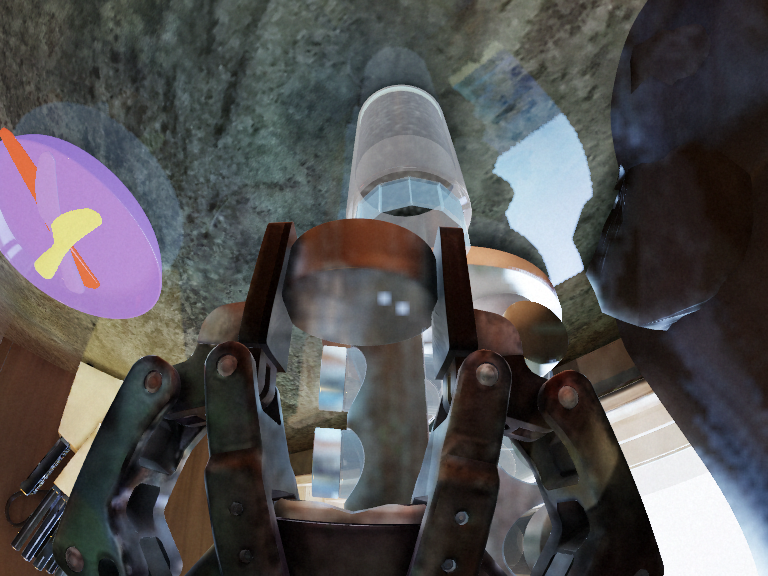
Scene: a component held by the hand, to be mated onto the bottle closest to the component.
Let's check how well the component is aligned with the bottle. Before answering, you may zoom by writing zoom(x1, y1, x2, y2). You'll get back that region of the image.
zoom(160, 130, 570, 540)
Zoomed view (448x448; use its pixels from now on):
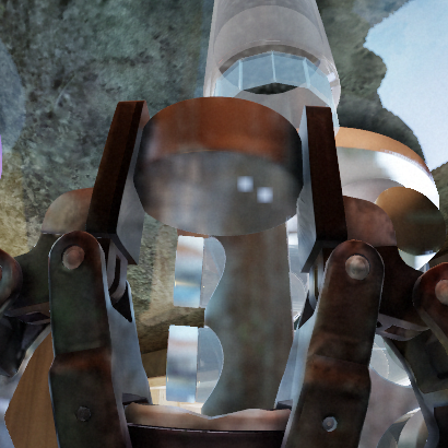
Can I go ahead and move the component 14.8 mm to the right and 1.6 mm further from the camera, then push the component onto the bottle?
Not yet. Swing the component's tail end 6° nearer to the camera, pivoting on its leading end. Then make that move, and push it straight on.
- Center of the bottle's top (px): (274, 130)
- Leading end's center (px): (220, 150)
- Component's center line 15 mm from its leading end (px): (217, 200)
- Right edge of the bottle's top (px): (338, 129)
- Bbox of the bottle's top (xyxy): [209, 78, 338, 170]
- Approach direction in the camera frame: [0.00, -0.78, 0.63]
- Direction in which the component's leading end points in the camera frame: [0.02, -0.84, 0.54]
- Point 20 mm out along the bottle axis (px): (278, 186)
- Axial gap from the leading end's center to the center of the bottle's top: 9.0 mm
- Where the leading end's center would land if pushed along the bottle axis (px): (222, 126)
